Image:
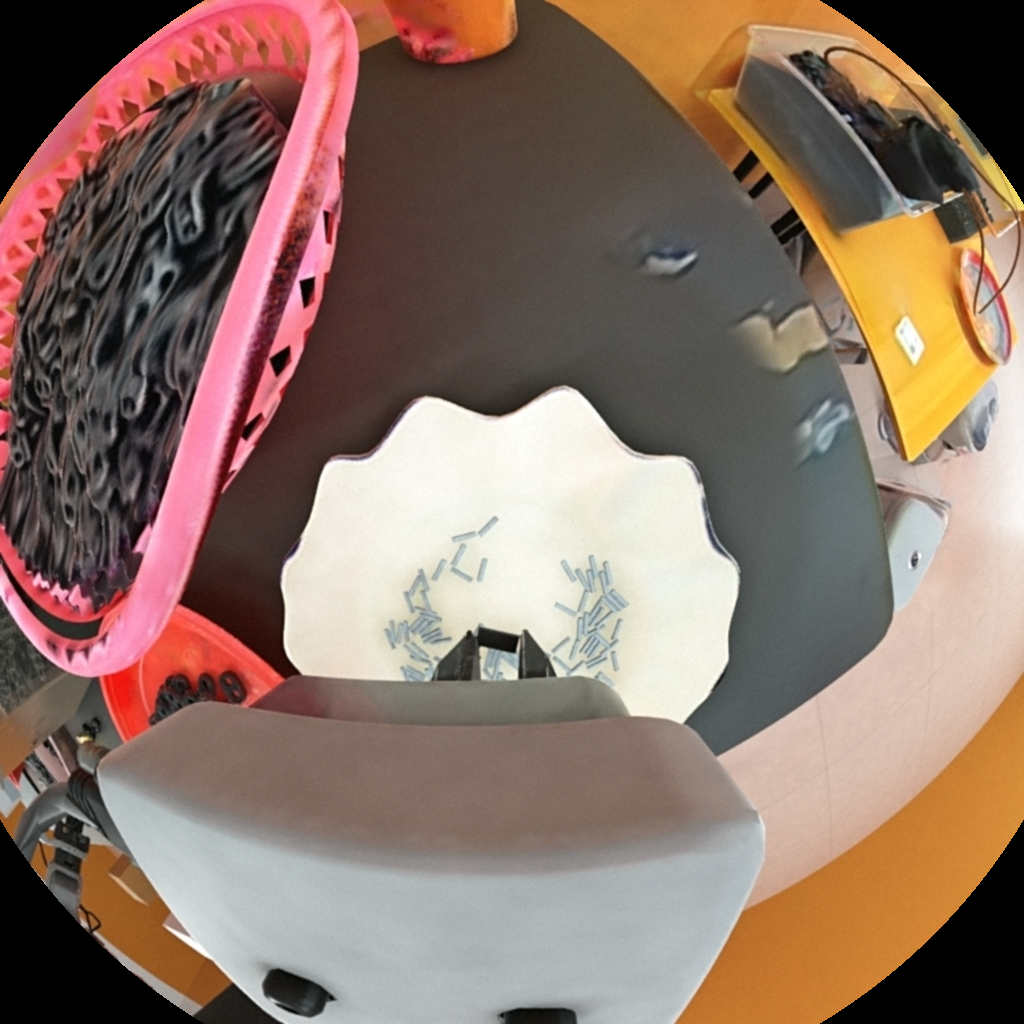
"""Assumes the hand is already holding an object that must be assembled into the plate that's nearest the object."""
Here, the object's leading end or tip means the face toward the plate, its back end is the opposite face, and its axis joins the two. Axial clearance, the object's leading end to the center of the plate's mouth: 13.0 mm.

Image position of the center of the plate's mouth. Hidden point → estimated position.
(504, 647)

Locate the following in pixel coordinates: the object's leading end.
(497, 638)

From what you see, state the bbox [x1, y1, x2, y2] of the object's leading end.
[475, 624, 519, 651]

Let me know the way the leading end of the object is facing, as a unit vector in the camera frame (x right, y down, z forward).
[0.02, -0.05, 1.00]

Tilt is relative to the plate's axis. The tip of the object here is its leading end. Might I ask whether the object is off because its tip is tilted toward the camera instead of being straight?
No

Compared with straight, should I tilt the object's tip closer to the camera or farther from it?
Closer to the camera.

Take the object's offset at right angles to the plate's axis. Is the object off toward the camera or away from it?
toward

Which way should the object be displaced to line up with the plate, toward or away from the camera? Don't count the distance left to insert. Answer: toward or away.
away

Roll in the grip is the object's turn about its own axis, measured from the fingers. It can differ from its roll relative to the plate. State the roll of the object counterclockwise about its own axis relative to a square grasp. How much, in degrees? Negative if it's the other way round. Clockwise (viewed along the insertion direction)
-17

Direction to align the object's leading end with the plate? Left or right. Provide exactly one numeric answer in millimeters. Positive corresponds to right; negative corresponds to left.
3

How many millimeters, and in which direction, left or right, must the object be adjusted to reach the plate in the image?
3 mm, right
